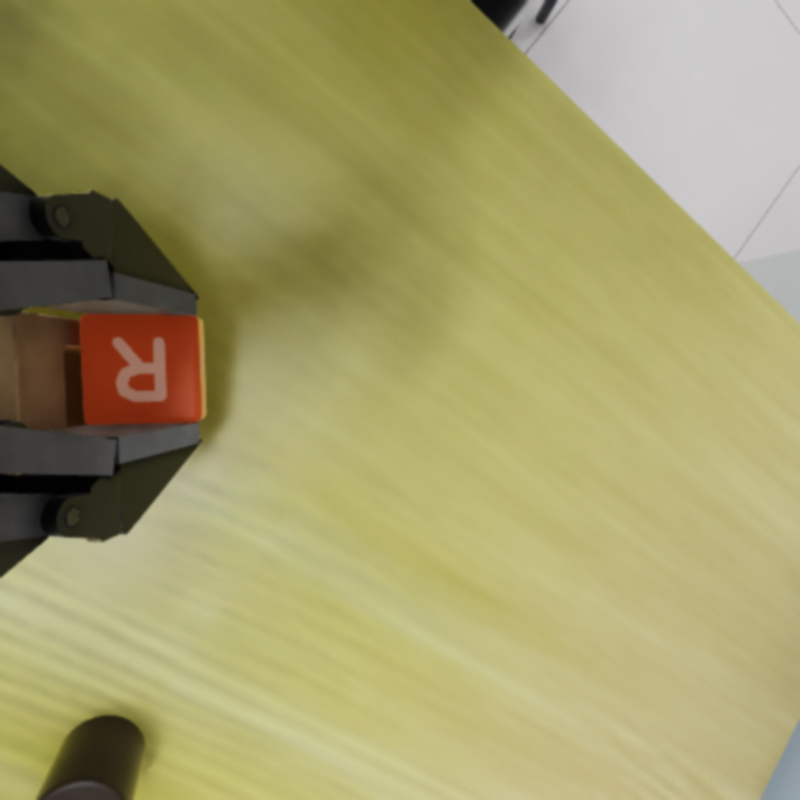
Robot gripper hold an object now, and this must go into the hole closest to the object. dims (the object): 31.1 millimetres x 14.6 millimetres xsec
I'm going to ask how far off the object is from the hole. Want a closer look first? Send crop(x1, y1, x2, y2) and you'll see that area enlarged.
crop(0, 240, 280, 520)
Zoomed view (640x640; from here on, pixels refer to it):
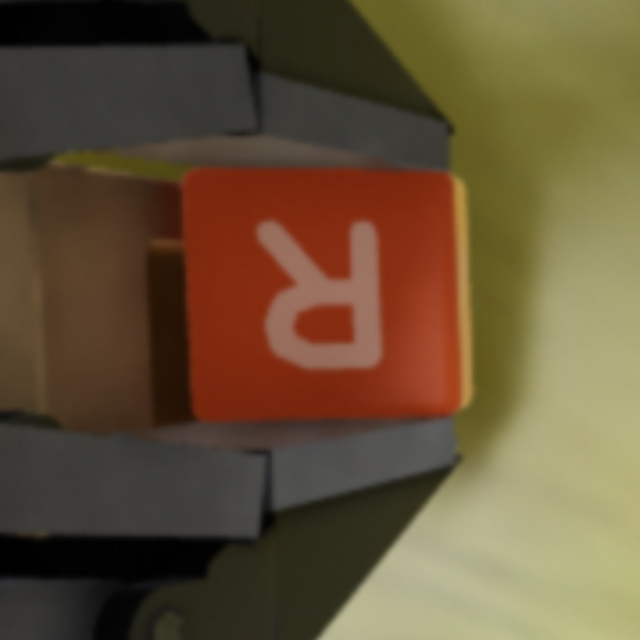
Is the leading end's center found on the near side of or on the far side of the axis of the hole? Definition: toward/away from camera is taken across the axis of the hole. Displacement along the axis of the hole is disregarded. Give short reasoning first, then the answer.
Leading end at [201, 296], hole at [188, 372]
Gap along the axis ≈ 1.2 mm
Pushed straight in, it lands at [192, 296]
Its miss has a component of 5.6 px to the far side
Scale that way ≈ 4.5 px/mm
Offset = 5.6 / 4.5 = 1.2 mm
Final answer: Far side
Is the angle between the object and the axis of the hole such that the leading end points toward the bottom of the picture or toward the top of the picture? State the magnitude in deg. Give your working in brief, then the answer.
Leading end at [201, 296]
30 mm back along its center line: [455, 293]
If it were straight, that would be at [443, 294]
The difference has a component of 2.4 px toward the top of the picture
At about 7.87 px/mm, that's 2.4 / 7.87 = 0.3 mm
Its tail end leans asin(0.3 / 30) = 1° that way, so its leading end points toward the bottom of the picture
Final answer: 1° down
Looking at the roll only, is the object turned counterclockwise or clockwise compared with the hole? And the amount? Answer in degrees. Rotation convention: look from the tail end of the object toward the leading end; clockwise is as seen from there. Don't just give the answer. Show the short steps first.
Across its leading end, its midline runs from [195, 171] to [207, 419]
Matched to the hole, that would run from [195, 171] to [207, 419]
So it's rolled about 0°
Final answer: 0°
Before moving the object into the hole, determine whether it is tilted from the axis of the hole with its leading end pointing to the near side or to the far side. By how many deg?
12° to the near side
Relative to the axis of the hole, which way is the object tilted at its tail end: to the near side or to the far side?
Far side
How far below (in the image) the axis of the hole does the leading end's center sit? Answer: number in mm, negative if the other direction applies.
-9.4
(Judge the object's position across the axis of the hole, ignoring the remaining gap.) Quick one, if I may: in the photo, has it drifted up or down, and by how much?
Up, 9.4 mm
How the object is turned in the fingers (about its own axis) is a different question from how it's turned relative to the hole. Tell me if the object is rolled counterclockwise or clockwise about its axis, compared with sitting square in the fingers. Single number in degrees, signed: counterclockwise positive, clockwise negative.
0
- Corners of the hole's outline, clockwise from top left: [145, 238], [217, 244], [227, 491], [156, 512]
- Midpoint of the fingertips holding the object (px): [351, 294]
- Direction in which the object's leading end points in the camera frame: [-0.98, 0.03, -0.22]
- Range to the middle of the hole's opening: 18.2 cm
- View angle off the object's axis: 73°
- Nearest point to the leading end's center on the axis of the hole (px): [197, 372]
